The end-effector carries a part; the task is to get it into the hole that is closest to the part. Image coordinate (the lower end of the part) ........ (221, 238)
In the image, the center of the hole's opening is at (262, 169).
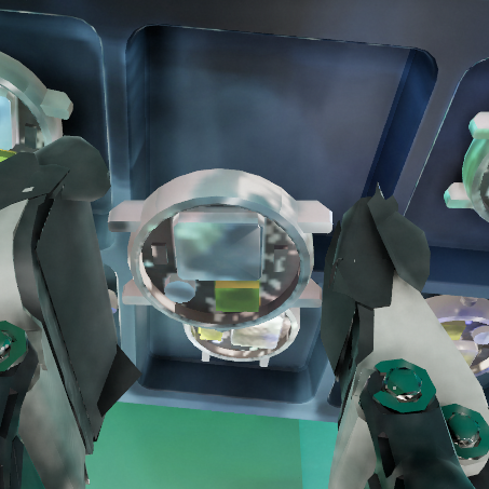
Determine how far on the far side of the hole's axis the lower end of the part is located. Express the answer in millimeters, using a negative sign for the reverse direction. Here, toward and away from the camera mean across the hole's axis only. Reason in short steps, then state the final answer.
Leading end at (221, 238), hole at (262, 169)
Gap along the axis ≈ 23.6 mm
Pushed straight in, it lands at (226, 169)
Its miss has a component of 0.3 px to the far side
Scale that way ≈ 3.51 px/mm
Offset = 0.3 / 3.51 = 0.1 mm
Answer: 0.1
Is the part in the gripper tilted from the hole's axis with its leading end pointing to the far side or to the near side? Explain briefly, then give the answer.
If it were straight, the part would be seen about 44° from end-on
It's seen about 40° from end-on
Its tail end leans 44 - 40 = 4° to the near side, so its leading end points to the far side
Answer: far side
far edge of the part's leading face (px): (220, 299)
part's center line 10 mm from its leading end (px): (219, 271)
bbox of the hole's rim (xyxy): [126, 22, 445, 274]
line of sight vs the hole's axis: 37°
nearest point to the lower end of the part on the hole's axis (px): (261, 240)
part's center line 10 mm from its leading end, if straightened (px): (218, 273)
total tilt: 4°
